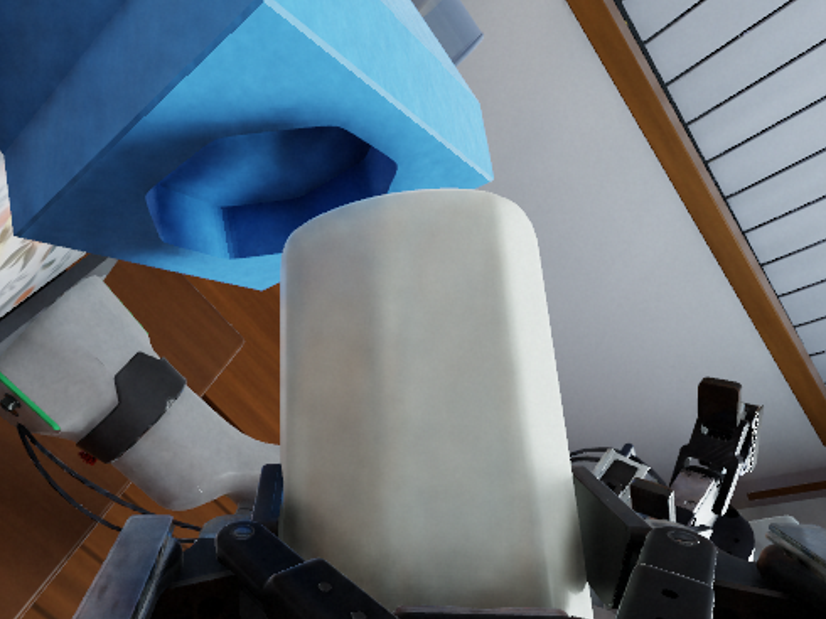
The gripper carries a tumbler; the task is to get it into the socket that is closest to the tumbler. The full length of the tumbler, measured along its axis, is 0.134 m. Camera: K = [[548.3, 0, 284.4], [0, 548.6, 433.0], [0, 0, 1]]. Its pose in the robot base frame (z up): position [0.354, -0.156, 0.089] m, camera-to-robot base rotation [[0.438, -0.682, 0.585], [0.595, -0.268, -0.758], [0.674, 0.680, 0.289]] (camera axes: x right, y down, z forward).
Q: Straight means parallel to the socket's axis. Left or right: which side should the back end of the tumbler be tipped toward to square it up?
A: Right
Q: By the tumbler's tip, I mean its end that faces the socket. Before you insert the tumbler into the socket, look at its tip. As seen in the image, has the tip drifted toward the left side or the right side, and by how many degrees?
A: The right side, 6 degrees
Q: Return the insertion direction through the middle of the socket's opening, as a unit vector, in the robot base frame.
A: [0.65, 0.11, -0.75]
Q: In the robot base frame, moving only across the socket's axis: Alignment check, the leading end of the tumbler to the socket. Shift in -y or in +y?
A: -y
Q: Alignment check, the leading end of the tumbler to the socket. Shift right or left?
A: Left
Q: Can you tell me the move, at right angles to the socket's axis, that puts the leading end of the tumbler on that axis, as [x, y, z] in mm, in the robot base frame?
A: [-15.4, -24.7, -17.0]
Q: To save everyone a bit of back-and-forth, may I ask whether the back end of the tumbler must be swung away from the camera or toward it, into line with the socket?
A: Toward
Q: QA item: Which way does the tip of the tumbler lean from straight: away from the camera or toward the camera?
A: The tip leans 5° toward the camera.
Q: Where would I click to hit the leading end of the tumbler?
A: [398, 234]
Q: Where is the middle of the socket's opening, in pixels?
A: [272, 206]
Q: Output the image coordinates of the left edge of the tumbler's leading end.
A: [284, 248]
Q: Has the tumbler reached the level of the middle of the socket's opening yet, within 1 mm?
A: No
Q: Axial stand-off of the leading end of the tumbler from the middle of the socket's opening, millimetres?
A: 16 mm
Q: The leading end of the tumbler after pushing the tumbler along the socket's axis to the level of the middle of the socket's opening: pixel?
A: [388, 179]
